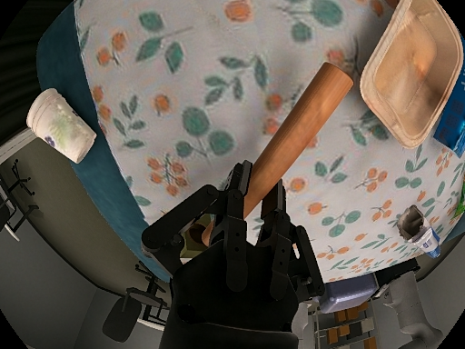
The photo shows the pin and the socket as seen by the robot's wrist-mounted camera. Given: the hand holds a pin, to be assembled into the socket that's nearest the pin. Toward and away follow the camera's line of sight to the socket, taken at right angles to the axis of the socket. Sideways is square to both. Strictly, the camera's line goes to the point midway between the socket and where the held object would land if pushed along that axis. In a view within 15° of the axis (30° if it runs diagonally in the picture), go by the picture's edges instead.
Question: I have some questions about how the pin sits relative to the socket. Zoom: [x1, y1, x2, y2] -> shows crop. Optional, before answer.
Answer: [160, 190, 260, 290]
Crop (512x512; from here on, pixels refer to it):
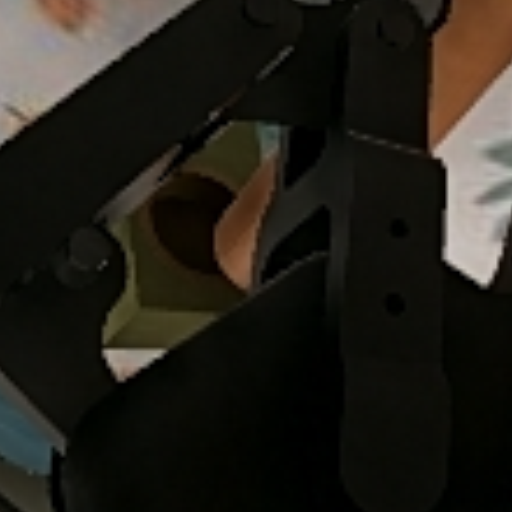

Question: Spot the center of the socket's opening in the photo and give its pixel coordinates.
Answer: [204, 223]

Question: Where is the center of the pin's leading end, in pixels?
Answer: [260, 253]

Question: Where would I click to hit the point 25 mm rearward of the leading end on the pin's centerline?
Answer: [302, 203]

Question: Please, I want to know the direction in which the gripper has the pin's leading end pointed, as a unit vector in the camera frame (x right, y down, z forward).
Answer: [-0.46, 0.70, 0.55]

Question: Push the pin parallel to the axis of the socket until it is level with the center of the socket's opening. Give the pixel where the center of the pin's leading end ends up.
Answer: [243, 269]

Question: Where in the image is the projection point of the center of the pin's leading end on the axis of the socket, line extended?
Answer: [219, 206]

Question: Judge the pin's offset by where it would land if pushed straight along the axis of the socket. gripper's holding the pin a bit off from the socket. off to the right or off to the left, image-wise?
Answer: to the right

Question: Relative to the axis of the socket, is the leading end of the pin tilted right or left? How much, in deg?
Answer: right, 4°

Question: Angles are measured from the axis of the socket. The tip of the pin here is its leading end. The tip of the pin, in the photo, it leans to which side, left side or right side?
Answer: right
